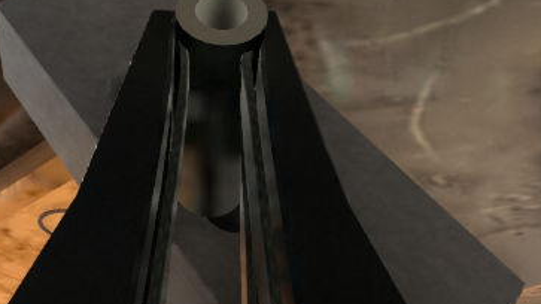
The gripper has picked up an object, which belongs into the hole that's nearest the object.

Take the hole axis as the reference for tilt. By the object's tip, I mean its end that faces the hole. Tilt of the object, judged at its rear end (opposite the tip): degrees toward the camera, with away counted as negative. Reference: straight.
-6°
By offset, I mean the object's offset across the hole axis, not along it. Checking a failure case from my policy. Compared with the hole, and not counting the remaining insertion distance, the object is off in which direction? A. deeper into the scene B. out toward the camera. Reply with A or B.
B
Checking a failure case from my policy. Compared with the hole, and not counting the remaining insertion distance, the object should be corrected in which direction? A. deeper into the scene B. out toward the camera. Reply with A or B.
A
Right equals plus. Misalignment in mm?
-5 mm
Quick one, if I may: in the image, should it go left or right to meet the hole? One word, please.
right
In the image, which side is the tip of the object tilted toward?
Right
